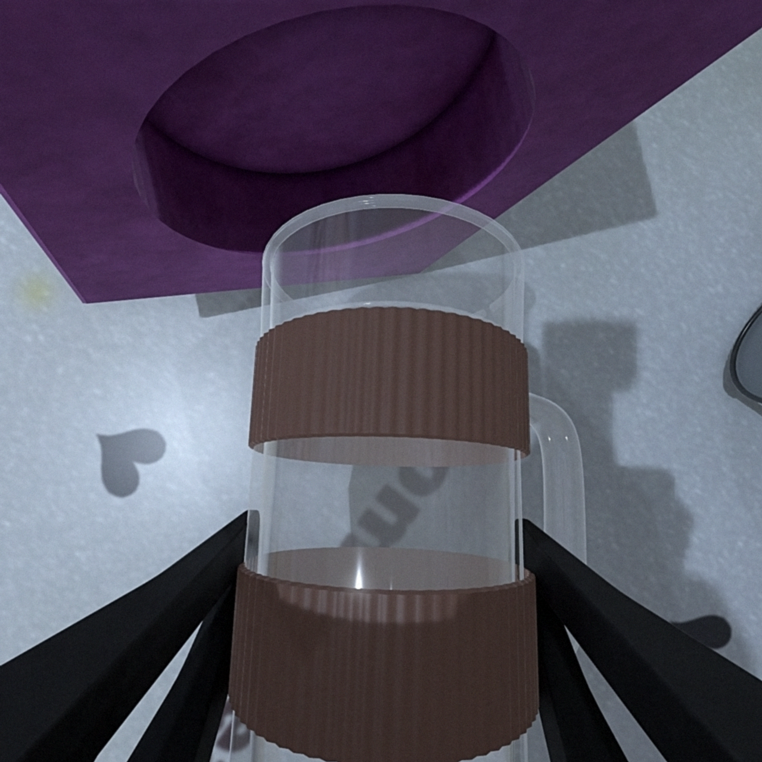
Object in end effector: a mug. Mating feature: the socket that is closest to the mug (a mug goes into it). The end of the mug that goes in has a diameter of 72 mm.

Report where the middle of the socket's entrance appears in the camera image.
(343, 181)

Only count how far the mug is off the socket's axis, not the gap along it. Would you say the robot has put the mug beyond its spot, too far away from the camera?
Yes

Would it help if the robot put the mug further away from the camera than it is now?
No

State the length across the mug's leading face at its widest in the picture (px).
261 px

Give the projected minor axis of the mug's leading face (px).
138 px

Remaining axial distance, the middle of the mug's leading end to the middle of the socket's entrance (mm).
13.9 mm

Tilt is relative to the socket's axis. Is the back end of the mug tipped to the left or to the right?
left

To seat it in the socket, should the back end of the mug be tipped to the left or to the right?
right

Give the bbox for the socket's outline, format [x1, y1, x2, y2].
[131, 4, 534, 255]

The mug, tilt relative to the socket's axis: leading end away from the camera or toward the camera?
away

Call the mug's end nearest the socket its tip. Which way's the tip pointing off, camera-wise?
Away from the camera.

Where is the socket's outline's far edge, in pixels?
(362, 245)

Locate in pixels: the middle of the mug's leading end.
(392, 280)

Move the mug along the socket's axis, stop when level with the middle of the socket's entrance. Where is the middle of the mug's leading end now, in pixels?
(381, 233)

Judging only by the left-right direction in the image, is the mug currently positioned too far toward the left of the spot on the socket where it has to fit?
No
